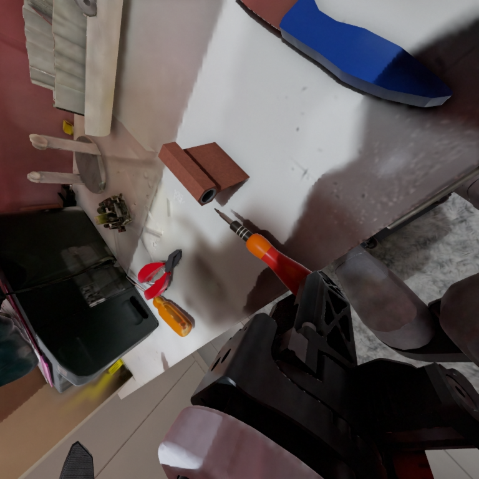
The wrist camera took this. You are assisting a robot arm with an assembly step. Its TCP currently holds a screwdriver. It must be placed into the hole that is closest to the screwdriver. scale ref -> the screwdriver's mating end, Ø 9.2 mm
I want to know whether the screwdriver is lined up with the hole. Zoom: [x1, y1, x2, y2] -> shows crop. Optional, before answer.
[170, 160, 270, 260]
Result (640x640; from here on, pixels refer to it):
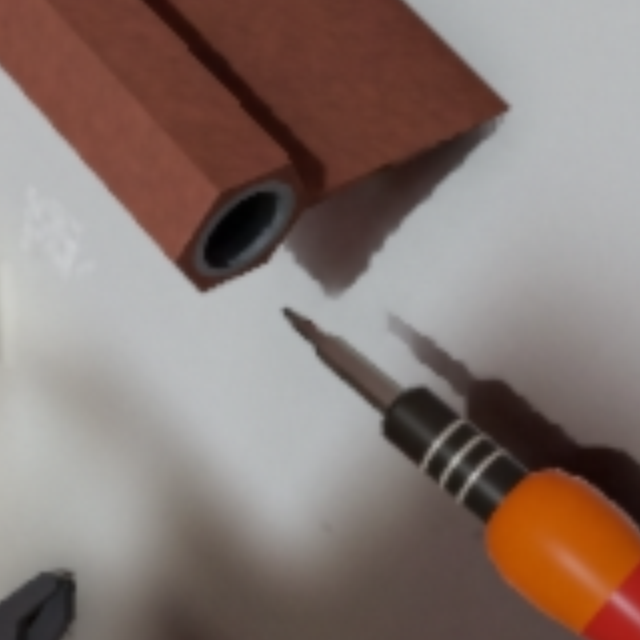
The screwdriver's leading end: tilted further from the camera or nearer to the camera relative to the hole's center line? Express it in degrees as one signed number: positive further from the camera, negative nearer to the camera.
1.6
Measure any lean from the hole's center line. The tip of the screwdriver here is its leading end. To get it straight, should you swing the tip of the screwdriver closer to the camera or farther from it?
closer
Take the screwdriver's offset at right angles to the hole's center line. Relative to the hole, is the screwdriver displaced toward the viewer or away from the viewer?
Away from the viewer
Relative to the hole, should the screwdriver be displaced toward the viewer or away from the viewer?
Toward the viewer
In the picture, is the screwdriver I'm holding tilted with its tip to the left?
Yes
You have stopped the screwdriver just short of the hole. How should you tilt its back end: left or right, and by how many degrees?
Left, 7.5°
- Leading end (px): (283, 309)
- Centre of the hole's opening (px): (245, 230)
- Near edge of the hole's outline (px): (228, 210)
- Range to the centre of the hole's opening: 14.8 cm
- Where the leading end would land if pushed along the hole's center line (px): (251, 273)
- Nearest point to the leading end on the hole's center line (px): (279, 268)
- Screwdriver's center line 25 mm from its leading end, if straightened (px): (399, 439)
